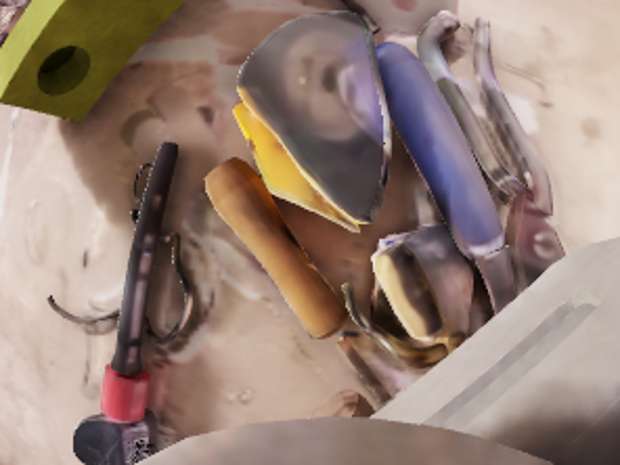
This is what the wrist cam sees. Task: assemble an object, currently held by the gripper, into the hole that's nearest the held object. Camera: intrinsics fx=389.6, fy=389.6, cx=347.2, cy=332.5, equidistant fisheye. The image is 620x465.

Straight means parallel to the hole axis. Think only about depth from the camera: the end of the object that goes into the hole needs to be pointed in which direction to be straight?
Away from the camera
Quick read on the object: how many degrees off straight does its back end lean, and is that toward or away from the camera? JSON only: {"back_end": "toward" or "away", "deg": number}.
{"back_end": "away", "deg": 16.2}
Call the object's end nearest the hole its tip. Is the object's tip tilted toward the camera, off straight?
Yes.
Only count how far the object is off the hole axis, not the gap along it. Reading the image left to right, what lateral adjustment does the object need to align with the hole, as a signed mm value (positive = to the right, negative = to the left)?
-7.0 mm
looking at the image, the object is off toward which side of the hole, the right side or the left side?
the right side
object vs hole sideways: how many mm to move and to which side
7.0 mm, left
